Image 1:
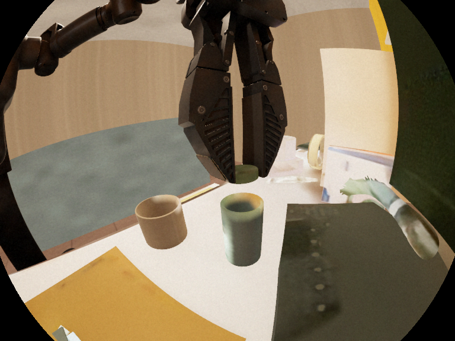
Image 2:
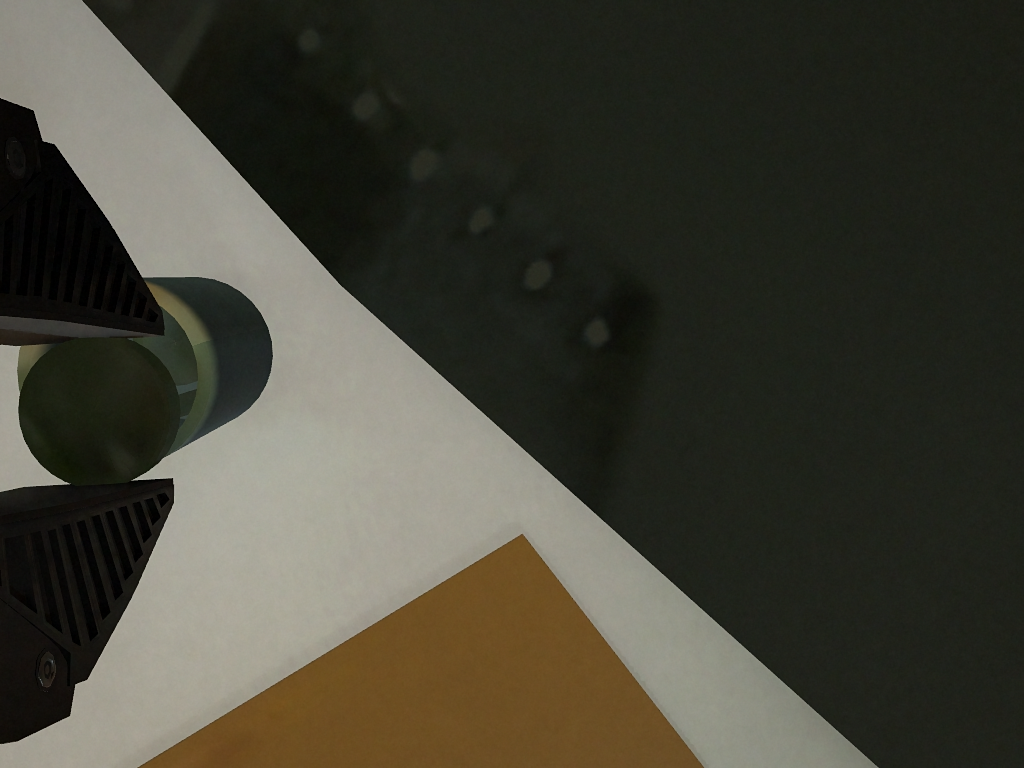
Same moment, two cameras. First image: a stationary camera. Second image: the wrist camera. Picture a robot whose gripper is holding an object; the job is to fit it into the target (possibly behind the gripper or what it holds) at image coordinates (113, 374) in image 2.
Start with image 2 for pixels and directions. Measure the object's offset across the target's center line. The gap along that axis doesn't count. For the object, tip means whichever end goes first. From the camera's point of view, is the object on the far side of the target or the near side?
The near side
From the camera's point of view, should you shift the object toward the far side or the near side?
The far side
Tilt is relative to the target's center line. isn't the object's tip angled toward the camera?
yes
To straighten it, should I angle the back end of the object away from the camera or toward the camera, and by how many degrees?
Toward the camera, 2 degrees
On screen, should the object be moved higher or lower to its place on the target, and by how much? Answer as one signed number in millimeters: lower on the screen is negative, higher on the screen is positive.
+5.7 mm
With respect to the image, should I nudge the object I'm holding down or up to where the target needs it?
up
